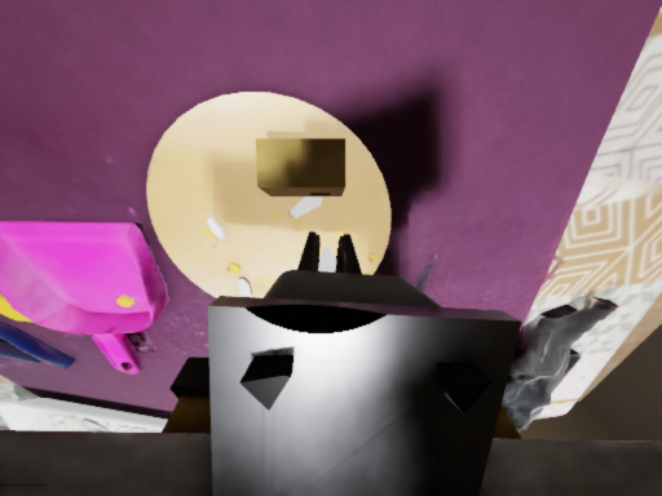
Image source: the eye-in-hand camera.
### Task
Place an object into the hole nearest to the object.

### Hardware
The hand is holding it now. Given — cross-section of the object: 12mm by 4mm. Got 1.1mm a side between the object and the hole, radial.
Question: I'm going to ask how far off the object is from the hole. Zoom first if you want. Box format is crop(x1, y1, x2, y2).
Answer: crop(240, 150, 380, 290)
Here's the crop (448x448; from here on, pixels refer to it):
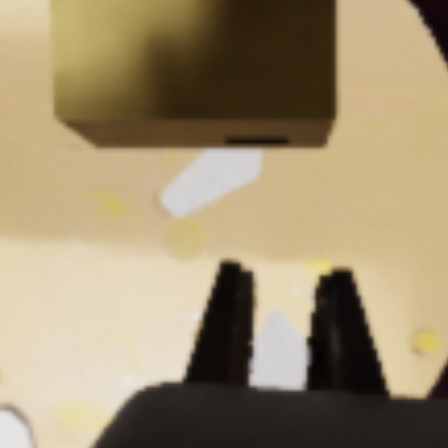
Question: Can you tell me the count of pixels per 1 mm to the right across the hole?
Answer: 4.6
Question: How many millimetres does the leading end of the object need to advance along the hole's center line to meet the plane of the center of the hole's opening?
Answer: 36.4 mm
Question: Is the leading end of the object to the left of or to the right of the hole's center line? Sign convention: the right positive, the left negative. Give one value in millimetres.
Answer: 3.3
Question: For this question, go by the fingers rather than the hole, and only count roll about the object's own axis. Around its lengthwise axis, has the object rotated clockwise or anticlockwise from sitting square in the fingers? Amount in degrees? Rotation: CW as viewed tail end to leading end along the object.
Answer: Hard to tell from this view: somewhere between 1.0° anticlockwise and 34.0° anticlockwise. I'd look again from closer, or from another side.
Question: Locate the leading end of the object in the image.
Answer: (275, 308)
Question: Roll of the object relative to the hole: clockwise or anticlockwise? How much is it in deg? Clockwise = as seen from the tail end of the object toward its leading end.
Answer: Hard to tell from this view: probably between 1.0° clockwise and 31.0° anticlockwise. I'd look again from closer, or from another side.
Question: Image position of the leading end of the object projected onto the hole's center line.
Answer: (260, 305)
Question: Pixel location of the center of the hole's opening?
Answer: (257, 140)
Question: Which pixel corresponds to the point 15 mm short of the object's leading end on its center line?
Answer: (279, 381)
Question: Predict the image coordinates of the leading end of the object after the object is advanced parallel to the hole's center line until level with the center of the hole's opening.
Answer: (273, 126)
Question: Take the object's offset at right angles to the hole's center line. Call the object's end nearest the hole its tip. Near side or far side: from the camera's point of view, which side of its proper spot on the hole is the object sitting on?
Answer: Near side
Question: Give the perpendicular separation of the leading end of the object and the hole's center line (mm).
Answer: 13.9 mm
